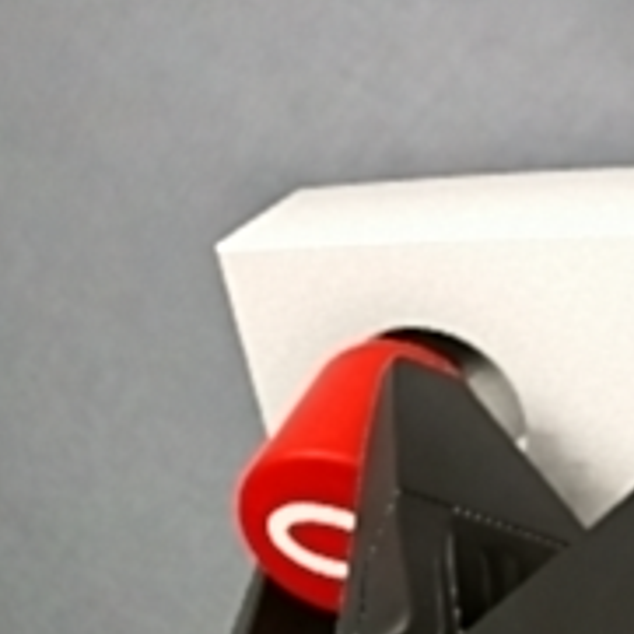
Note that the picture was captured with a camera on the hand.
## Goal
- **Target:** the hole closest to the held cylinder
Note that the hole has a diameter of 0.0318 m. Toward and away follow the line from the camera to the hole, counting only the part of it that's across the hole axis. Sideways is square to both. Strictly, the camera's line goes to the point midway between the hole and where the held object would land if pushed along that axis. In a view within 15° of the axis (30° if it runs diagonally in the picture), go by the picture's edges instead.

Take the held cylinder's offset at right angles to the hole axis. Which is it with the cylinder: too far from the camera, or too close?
Too close to the camera, 1.7 mm.

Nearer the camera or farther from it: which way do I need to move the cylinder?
Farther from it.

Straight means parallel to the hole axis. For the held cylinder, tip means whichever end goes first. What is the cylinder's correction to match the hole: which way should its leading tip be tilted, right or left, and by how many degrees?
Right, 5.4 degrees

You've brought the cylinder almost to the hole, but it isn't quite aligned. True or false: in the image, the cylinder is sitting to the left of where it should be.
True
